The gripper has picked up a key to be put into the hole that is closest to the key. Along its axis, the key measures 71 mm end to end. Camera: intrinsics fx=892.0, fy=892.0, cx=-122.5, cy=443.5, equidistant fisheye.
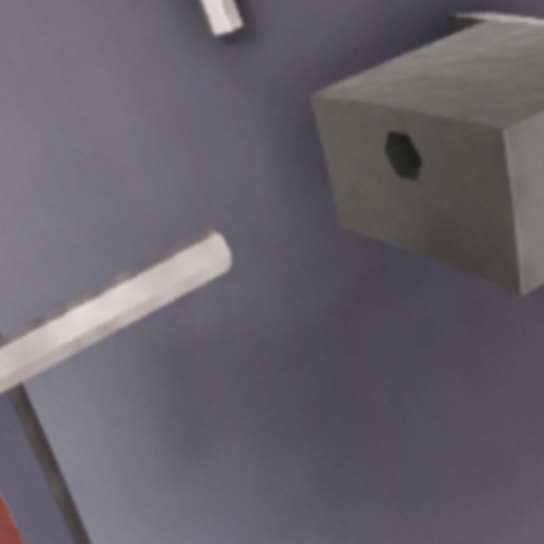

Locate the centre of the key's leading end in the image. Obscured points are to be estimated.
(220, 247)

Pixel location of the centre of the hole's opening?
(402, 155)

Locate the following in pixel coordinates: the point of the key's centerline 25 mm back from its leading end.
(29, 349)

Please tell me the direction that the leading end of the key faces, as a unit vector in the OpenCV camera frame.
[0.88, -0.47, -0.08]

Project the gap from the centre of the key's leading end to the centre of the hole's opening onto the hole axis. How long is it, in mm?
33 mm

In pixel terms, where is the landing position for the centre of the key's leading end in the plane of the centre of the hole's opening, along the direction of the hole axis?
(419, 147)

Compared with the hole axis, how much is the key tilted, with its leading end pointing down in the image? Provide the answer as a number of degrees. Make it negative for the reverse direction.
-1.3

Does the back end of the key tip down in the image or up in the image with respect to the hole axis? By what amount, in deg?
down, 1.3°

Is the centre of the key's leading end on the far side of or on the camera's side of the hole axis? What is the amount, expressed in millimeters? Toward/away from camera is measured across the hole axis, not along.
camera's side, 4 mm

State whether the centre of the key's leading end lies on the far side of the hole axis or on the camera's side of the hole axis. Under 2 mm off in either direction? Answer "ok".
camera's side

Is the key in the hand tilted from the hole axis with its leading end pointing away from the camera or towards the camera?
towards

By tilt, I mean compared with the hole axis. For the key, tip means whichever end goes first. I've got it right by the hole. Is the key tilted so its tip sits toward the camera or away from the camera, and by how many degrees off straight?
Tip toward the camera, 5.3°
